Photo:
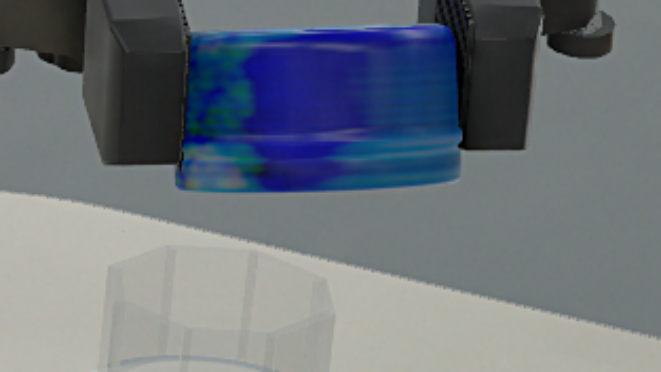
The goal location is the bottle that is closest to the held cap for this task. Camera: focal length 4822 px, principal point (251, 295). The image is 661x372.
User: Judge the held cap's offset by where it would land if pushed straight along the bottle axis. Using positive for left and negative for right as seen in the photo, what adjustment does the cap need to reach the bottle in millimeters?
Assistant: +9.4 mm
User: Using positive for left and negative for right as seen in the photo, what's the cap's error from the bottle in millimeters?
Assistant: -9.4 mm
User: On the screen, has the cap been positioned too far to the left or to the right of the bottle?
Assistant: It has been positioned too far to the right.
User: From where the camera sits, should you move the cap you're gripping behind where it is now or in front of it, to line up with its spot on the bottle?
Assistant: In front
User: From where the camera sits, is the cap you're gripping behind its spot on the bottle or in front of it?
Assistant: Behind
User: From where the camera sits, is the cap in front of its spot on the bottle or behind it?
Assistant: behind
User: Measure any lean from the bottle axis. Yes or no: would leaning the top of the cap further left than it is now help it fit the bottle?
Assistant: no
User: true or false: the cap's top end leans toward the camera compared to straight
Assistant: false
